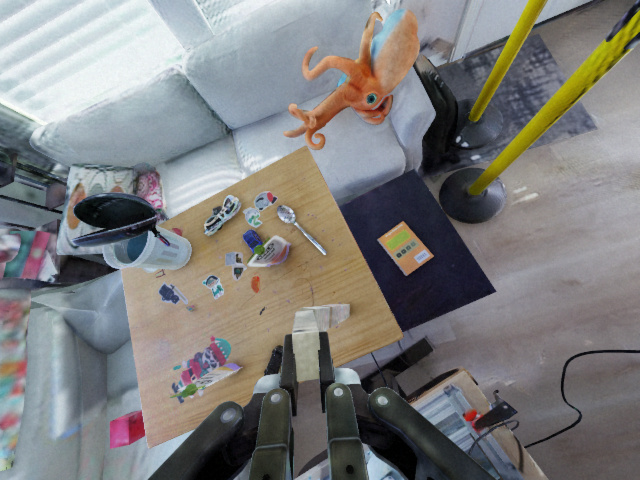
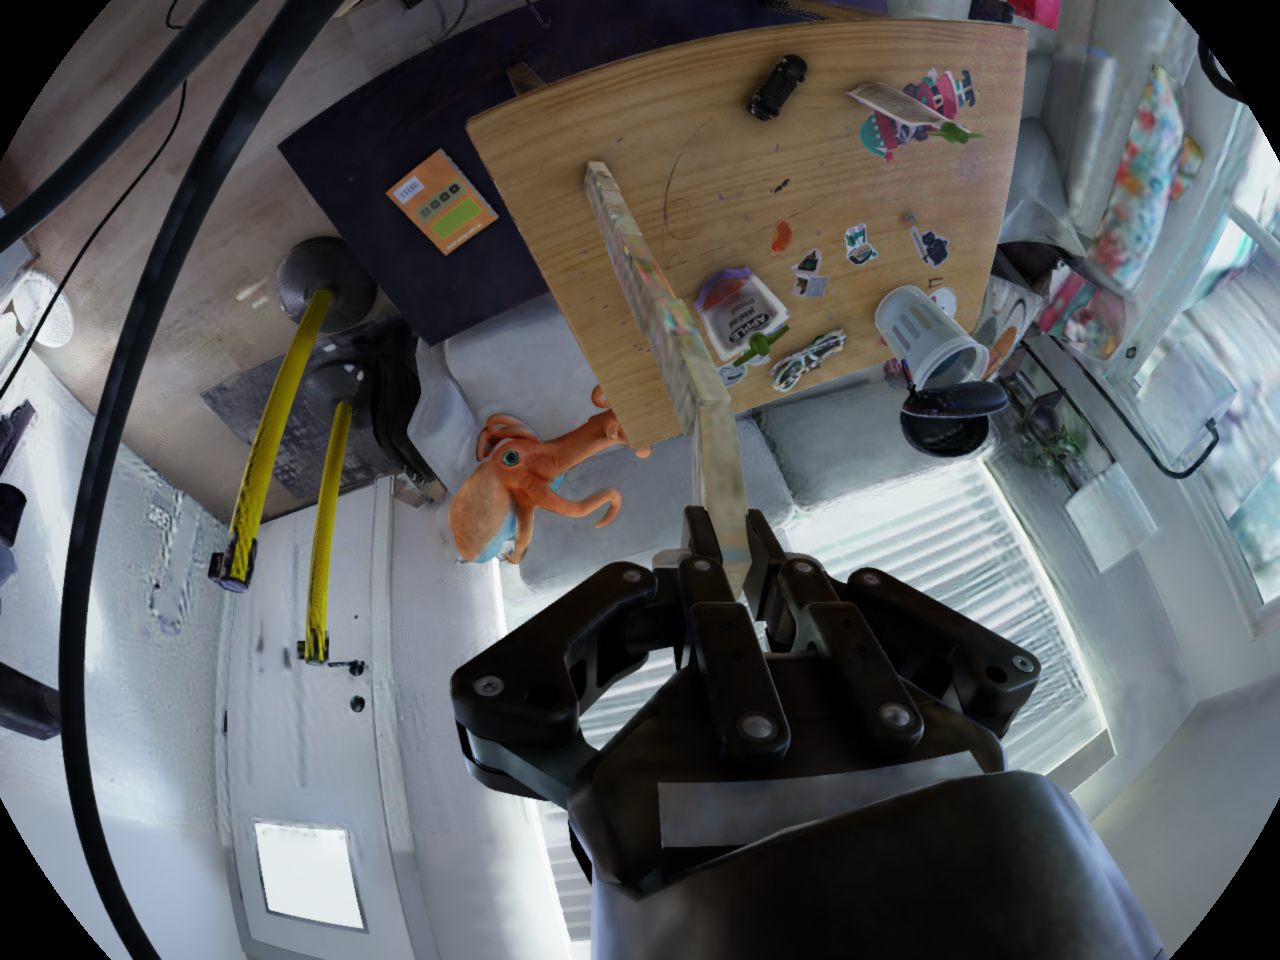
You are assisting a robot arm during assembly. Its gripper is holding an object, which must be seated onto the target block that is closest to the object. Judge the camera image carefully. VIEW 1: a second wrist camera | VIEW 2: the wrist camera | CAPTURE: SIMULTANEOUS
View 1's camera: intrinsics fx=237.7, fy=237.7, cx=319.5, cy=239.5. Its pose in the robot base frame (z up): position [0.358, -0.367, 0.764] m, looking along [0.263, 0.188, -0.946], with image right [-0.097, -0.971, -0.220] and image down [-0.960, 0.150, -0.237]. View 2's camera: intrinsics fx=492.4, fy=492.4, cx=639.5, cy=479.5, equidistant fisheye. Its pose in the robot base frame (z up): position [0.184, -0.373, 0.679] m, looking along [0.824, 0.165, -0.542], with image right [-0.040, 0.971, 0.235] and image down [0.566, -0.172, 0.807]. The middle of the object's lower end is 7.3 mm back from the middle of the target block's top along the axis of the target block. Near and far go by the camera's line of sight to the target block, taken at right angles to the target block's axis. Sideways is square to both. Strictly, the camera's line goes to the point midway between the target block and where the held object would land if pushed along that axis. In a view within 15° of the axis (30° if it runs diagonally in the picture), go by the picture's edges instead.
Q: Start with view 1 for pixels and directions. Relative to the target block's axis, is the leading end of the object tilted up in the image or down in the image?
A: up
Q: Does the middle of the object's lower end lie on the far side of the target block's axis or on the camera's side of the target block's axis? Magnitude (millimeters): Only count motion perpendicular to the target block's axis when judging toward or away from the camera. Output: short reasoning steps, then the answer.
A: View 1: leading end at (305,325), target block at (306,322)
View 2: leading end at (711,429), target block at (707,419)
Let g be the gap along the axis, d the offset away from view 1's camera, and s the offset downward in view 1
s ≈ 2.0 mm
In view 1 it looks 1.6 mm out along the axis: 0.29 g + 0.96 d - 0.01 s = 1.6
In view 2 it looks 4.6 mm out along the axis: 0.8 g + 0.1 d - 0.59 s = 4.6
Solving: g = 7.3 mm, d = -0.5 mm
Answer: camera's side, 0.5 mm
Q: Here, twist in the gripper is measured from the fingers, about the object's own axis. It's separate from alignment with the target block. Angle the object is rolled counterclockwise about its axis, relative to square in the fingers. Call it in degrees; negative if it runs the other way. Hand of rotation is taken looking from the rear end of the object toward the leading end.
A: 2
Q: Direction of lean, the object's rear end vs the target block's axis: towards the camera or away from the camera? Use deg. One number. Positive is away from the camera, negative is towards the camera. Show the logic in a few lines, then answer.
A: Leading end at (305,325)
50 mm back along its center line: (306,343)
If it were straight, that would be at (284,333)
The difference has a component of 17.4 px towards the camera
At about 1.46 px/mm, that's 17.4 / 1.46 = 11.9 mm
Its rear end leans asin(11.9 / 50) = 14° that way, so its leading end points away from the camera
Answer: -14
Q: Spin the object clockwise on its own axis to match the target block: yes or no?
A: yes
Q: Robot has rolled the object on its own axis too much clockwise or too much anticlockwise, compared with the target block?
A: anticlockwise
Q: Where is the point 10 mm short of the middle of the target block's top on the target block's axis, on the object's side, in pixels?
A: (303,323)
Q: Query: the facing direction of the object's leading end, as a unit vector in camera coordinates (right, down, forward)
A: [-0.08, 0.12, 0.99]
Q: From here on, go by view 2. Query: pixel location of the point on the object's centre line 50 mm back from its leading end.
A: (719,521)
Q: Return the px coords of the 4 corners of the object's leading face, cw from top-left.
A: (697,405), (733,408), (724,451), (690,449)
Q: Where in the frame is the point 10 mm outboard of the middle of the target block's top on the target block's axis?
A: (715,436)
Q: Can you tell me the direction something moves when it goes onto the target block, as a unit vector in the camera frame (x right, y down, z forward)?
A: [-0.23, -0.81, 0.54]
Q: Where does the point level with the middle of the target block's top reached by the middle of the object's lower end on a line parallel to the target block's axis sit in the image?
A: (706,416)
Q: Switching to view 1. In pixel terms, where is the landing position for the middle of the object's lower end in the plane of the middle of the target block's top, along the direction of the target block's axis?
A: (307,324)
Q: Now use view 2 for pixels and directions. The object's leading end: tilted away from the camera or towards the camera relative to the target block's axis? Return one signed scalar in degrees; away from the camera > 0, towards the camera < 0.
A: 15
